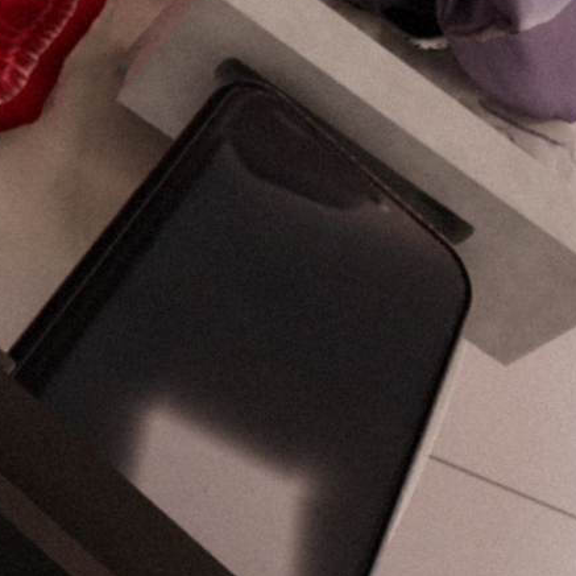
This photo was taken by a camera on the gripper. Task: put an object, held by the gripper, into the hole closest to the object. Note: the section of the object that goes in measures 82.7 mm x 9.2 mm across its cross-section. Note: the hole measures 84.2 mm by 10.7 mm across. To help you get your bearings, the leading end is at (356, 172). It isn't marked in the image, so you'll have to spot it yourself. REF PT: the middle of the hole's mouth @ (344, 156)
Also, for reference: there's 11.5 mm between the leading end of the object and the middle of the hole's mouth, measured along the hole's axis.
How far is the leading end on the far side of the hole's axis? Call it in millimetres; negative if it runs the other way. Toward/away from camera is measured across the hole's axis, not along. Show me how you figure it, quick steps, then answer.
Leading end at (356, 172), hole at (344, 156)
Gap along the axis ≈ 11.5 mm
Pushed straight in, it lands at (360, 145)
Its miss has a component of 12.5 px to the near side
Scale that way ≈ 3.02 px/mm
Offset = 12.5 / 3.02 = 4.1 mm
So: -4.1
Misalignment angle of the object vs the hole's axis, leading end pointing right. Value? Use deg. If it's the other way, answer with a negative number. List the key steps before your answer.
Leading end at (356, 172)
50 mm back along its center line: (285, 301)
If it were straight, that would be at (336, 313)
The difference has a component of 52.6 px left
At about 4.65 px/mm, that's 52.6 / 4.65 = 11.3 mm
Its back end leans asin(11.3 / 50) = 13° that way, so its leading end points right
So: 13
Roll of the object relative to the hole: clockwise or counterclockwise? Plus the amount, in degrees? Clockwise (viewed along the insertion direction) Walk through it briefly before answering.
Across its leading end, its midline runs from (262, 89) to (449, 254)
Matched to the hole, that would run from (263, 89) to (448, 254)
So it's rolled about 0°
So: 0°
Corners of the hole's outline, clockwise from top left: (229, 53), (478, 230), (450, 251), (205, 79)
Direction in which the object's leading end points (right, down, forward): [0.48, -0.58, 0.66]
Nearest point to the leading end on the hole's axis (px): (339, 183)
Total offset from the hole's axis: 5.6 mm
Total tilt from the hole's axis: 13°
